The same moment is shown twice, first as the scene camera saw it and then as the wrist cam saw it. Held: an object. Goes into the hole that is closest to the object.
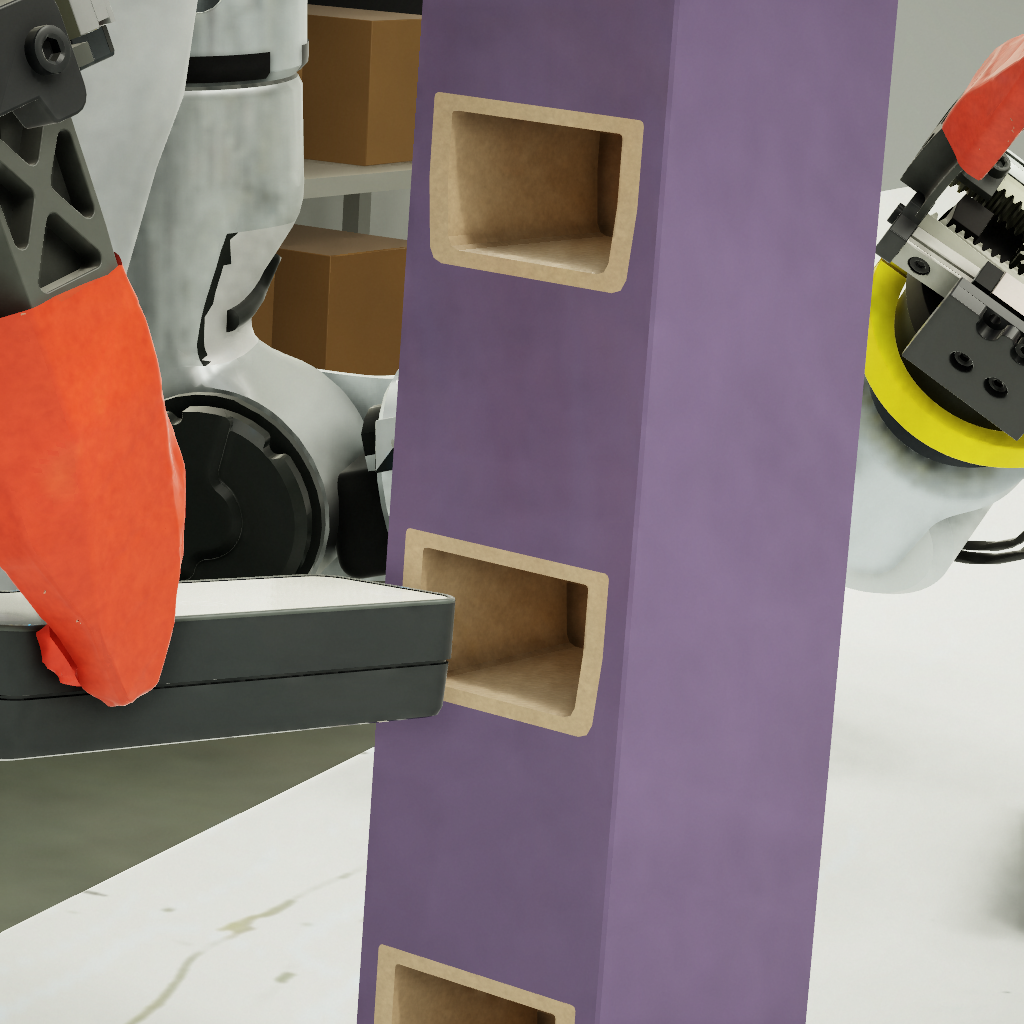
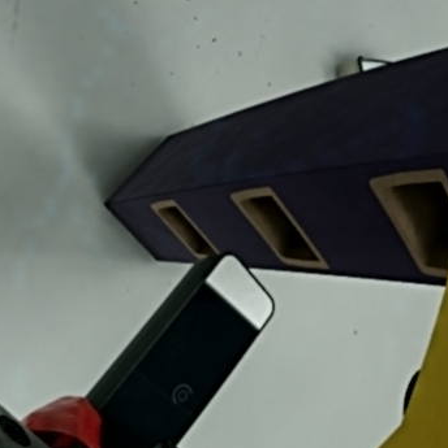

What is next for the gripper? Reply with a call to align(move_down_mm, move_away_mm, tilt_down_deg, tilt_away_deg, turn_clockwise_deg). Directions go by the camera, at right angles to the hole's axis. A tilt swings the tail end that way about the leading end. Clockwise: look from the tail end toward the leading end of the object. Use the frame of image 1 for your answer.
align(2.0, -0.5, 5, 0, 4)
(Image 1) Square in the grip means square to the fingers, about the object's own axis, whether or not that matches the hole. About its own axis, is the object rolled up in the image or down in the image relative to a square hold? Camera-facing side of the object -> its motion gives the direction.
down
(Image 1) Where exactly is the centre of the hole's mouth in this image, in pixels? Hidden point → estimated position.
(499, 632)
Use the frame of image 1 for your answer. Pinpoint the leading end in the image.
(391, 642)
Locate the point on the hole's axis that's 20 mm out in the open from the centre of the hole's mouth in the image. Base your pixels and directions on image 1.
(413, 652)
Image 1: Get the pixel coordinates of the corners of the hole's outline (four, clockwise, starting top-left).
(423, 546), (588, 585), (578, 721), (414, 678)
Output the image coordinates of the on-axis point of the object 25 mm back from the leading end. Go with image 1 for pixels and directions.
(272, 652)
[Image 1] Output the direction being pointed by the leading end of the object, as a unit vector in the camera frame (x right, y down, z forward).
[0.63, -0.02, 0.78]
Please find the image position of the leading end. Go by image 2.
(240, 277)
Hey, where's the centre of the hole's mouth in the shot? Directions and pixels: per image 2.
(278, 229)
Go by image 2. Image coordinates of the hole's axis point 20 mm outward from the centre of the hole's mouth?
(245, 271)
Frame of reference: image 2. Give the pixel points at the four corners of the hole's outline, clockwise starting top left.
(235, 199), (271, 195), (320, 261), (283, 259)
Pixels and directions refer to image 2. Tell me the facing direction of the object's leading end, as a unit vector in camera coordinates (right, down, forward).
[0.62, -0.73, 0.28]
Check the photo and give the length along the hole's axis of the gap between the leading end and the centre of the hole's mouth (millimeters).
23.7
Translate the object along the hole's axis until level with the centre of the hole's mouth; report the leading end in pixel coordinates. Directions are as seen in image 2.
(279, 227)
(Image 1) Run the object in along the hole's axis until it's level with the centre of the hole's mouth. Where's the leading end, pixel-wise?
(494, 620)
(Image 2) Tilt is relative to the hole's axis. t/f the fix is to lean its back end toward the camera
false
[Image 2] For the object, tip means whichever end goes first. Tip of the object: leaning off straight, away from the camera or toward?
Away
